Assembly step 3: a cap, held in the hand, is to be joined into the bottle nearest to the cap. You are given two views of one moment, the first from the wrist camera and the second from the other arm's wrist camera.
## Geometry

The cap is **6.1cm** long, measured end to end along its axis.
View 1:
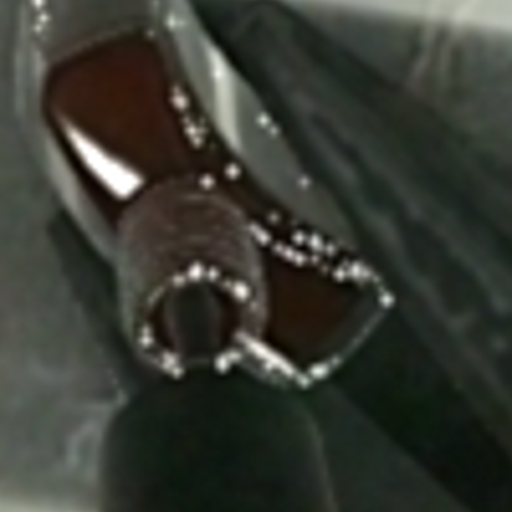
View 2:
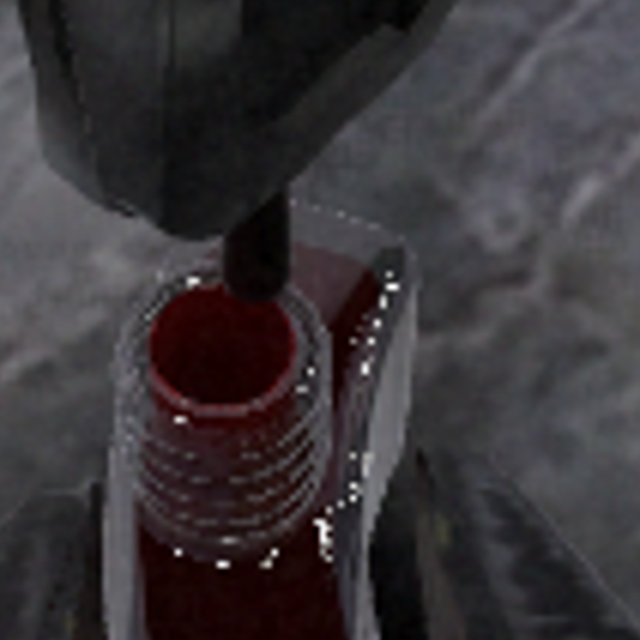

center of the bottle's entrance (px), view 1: [194, 321]
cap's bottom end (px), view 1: [190, 299]
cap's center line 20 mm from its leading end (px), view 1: [203, 425]
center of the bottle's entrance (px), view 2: [221, 343]
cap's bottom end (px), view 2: [254, 282]
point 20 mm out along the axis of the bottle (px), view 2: [196, 120]
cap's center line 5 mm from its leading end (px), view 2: [257, 226]
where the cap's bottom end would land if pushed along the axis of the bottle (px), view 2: [256, 300]
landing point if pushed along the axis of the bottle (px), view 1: [190, 287]
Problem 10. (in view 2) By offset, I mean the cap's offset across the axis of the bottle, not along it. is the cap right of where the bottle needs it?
yes
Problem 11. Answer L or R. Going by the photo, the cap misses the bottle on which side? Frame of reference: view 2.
R
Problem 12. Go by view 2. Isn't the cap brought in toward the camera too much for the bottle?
No
